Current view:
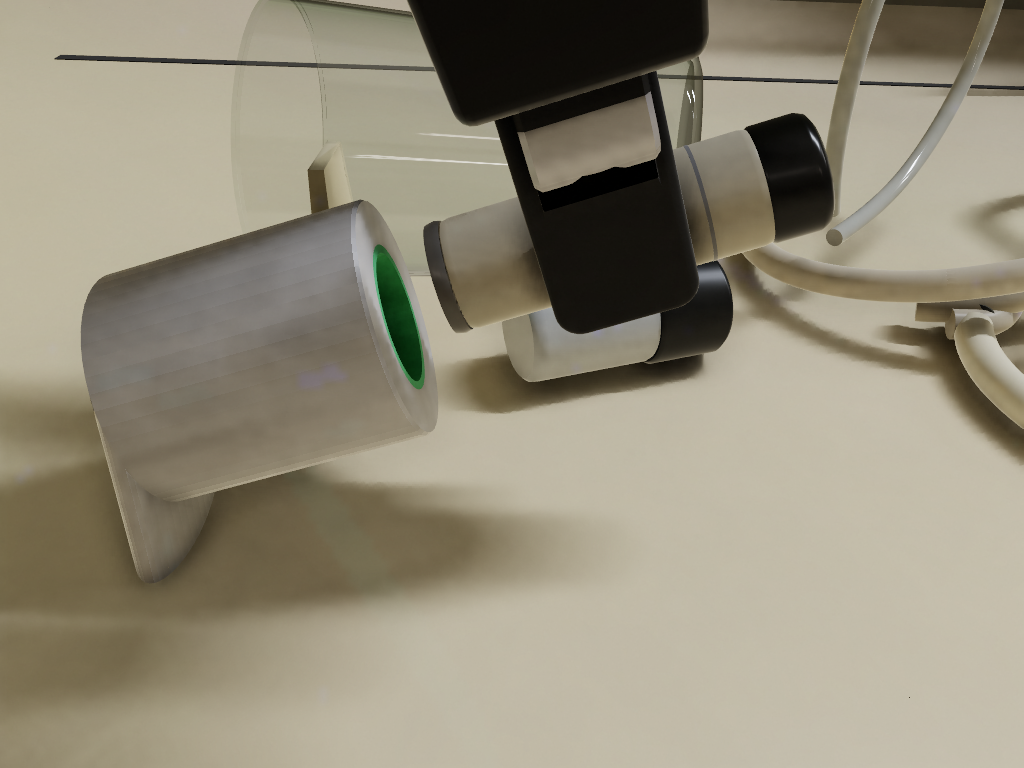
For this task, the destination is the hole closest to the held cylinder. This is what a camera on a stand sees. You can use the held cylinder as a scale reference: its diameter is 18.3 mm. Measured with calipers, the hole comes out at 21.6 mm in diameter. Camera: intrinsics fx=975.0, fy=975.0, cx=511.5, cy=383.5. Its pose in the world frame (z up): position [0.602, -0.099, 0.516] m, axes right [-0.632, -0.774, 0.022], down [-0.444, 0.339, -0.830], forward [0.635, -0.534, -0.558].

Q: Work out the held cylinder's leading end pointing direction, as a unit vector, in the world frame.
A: [0.57, 0.76, -0.31]
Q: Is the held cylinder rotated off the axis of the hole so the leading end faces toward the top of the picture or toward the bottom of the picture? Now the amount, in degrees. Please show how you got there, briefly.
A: Leading end at [441, 279]
50 mm back along its center line: [751, 188]
If it were straight, that would be at [751, 191]
The difference has a component of 3.1 px toward the top of the picture
At about 6.6 px/mm, that's 3.1 / 6.6 = 0.5 mm
Its tail end leans asin(0.5 / 50) = 1° that way, so its leading end points toward the bottom of the picture
=> down, 1°
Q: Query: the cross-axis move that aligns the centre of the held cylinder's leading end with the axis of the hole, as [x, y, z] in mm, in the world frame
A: [-0.8, -1.1, -4.3]
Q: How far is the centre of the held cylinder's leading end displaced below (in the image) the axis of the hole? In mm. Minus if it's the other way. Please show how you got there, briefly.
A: Leading end at [441, 279], hole at [400, 317]
Gap along the axis ≈ 8.5 mm
Pushed straight in, it lands at [390, 294]
Its miss has a component of 24.6 px toward the top of the picture
Scale that way ≈ 6.23 px/mm
Offset = 24.6 / 6.23 = 3.9 mm
=> -3.9
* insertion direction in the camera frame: [-0.96, 0.26, 0.12]
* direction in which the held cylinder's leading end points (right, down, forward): [-0.96, 0.26, 0.13]
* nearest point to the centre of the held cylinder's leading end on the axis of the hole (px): [450, 303]
